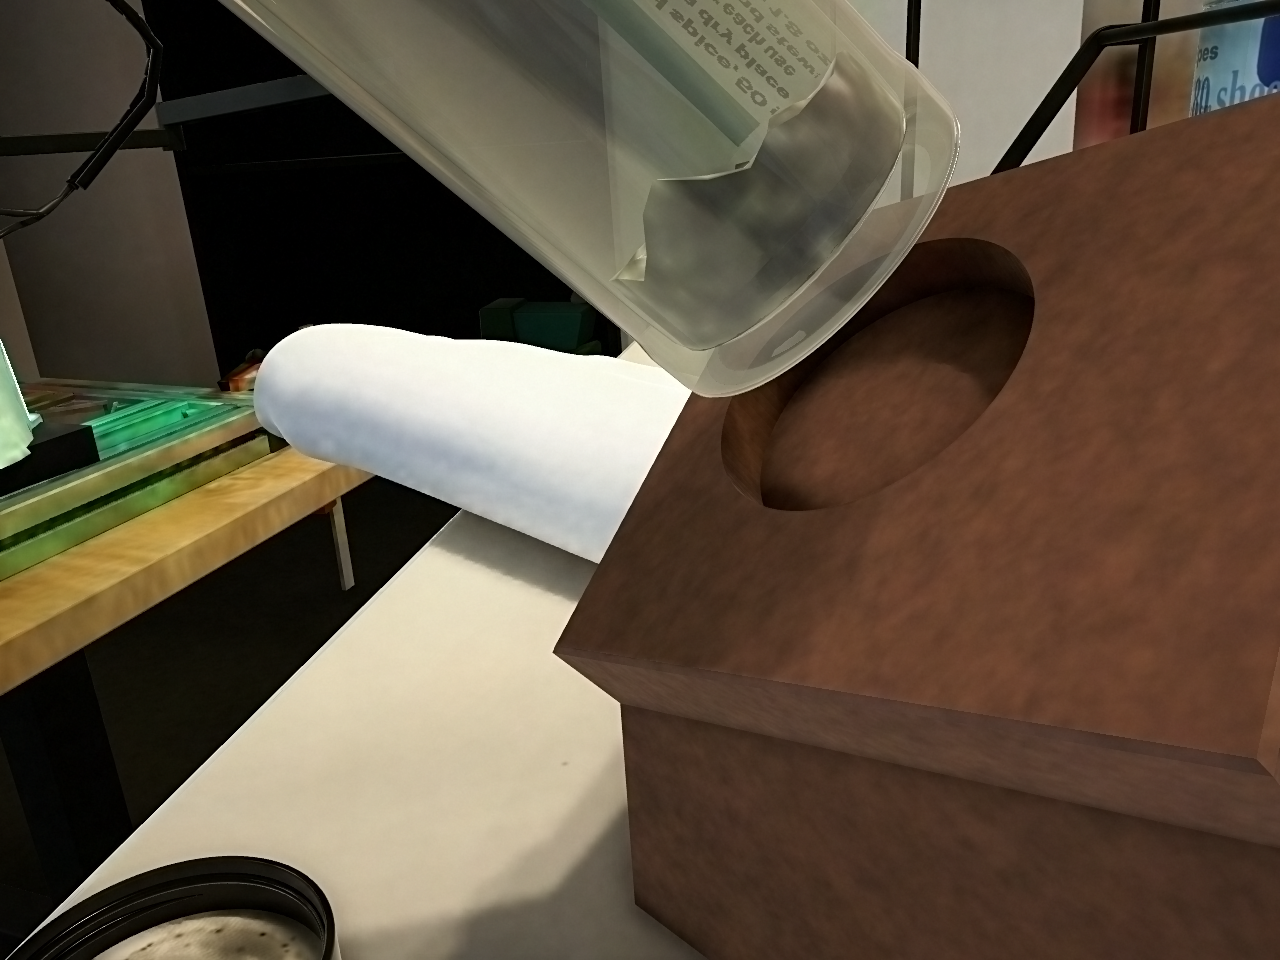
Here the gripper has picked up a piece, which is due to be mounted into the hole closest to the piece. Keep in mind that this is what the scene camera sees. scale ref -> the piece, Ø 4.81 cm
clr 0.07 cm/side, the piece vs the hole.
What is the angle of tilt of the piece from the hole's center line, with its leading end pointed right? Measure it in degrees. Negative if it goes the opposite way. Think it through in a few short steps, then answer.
Leading end at x=816, y=257
30 mm back along its center line: x=646, y=99
If it were straight, that would be at x=677, y=77
The difference has a component of 37.9 px left
At about 8.68 px/mm, that's 37.9 / 8.68 = 4.4 mm
Its tail end leans asin(4.4 / 30) = 8° that way, so its leading end points right
Answer: 8

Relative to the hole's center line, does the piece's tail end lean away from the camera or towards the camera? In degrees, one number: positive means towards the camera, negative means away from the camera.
-8

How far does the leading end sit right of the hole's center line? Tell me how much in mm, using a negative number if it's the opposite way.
4.2
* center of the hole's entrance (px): x=862, y=367
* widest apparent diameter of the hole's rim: 363 px
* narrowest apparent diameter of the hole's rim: 201 px
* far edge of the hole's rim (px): x=811, y=299
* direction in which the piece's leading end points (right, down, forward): [0.75, 0.56, 0.35]
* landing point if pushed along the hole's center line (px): x=886, y=347
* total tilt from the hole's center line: 11 deg
